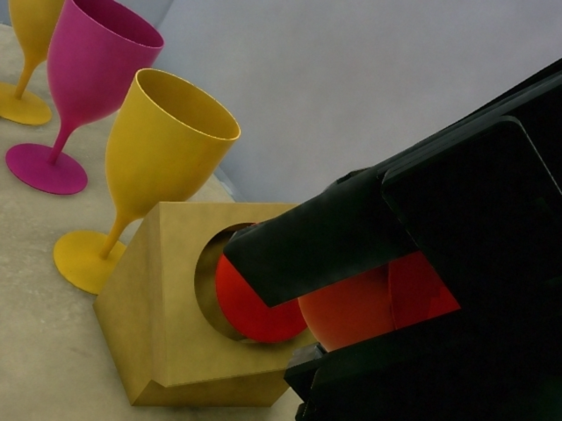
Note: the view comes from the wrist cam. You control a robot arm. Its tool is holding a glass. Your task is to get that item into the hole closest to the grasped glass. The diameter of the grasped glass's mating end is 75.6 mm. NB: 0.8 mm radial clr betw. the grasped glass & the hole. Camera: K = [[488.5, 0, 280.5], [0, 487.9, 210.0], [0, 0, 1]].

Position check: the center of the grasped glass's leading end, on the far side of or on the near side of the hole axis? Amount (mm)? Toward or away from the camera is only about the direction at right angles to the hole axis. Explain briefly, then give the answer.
Leading end at (272, 280), hole at (252, 281)
Gap along the axis ≈ 12.6 mm
Pushed straight in, it lands at (264, 282)
Its miss has a component of 11.3 px to the far side
Scale that way ≈ 1.42 px/mm
Offset = 11.3 / 1.42 = 8.0 mm
Final answer: far side, 8.0 mm
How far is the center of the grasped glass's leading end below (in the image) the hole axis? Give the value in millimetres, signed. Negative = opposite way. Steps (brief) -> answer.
Leading end at (272, 280), hole at (252, 281)
Gap along the axis ≈ 12.6 mm
Pushed straight in, it lands at (264, 282)
Its miss has a component of 2.7 px toward the bottom of the picture
Scale that way ≈ 1.55 px/mm
Offset = 2.7 / 1.55 = 1.7 mm
Final answer: 1.7
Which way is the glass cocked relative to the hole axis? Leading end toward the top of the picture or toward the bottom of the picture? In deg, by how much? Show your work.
Leading end at (272, 280)
50 mm back along its center line: (310, 282)
If it were straight, that would be at (309, 274)
The difference has a component of 8.0 px toward the bottom of the picture
At about 1.87 px/mm, that's 8.0 / 1.87 = 4.3 mm
Its tail end leans asin(4.3 / 50) = 5° that way, so its leading end points toward the top of the picture
Final answer: up, 5°
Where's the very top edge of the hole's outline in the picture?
(243, 222)
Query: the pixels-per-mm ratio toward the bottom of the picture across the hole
1.6
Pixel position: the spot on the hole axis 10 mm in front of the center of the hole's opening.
(258, 280)
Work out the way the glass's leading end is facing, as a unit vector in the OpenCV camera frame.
[-0.43, 0.11, 0.89]
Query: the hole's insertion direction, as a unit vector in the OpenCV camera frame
[-0.42, 0.19, 0.88]
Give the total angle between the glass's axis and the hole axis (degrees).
5°
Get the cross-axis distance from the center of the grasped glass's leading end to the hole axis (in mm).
8.1 mm
